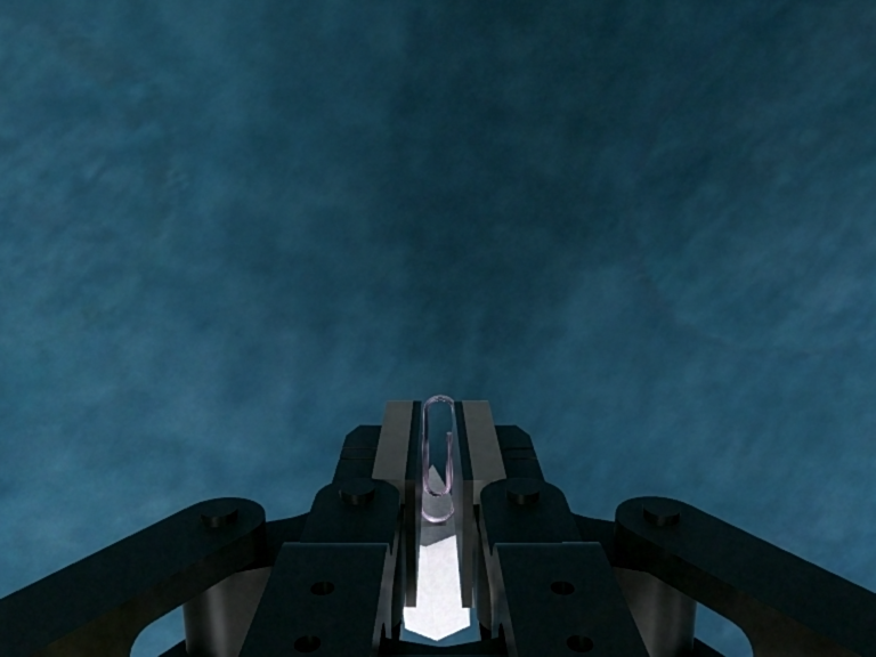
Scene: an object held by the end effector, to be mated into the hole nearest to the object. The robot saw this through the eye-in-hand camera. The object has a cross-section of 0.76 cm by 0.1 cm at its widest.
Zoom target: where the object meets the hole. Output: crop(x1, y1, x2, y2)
crop(350, 390, 540, 580)
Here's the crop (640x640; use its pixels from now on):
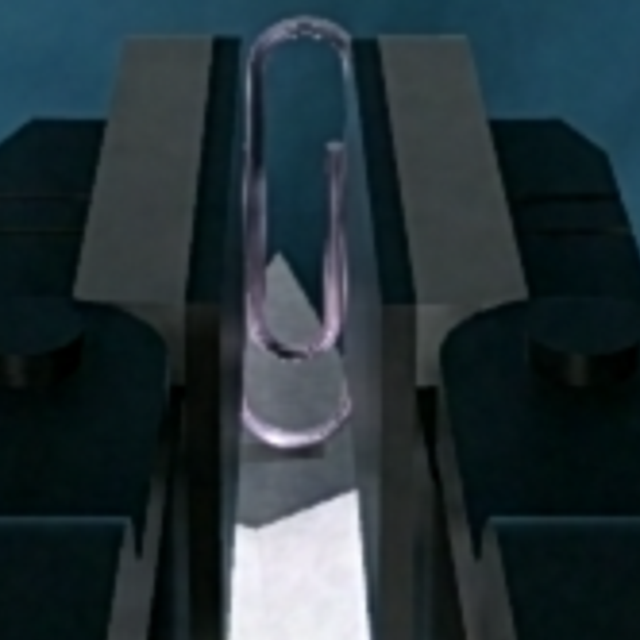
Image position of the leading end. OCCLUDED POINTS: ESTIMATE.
(295, 446)
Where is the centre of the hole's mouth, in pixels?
(262, 452)
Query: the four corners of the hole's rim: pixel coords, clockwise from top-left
(195, 447), (330, 439), (329, 458), (193, 465)
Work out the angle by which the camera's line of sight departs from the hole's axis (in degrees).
55
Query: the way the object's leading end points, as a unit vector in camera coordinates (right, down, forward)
[0.00, 0.93, 0.37]
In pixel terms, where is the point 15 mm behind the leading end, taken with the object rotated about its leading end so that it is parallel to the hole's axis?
(271, 231)
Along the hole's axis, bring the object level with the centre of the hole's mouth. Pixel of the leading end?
(300, 495)
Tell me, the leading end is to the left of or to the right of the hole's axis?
Right
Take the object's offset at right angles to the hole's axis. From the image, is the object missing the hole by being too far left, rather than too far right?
No
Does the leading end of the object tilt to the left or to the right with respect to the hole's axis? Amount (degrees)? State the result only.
5 degrees left
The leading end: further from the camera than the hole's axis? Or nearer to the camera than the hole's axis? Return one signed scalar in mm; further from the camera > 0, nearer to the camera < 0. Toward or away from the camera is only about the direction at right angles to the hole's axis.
-5.0
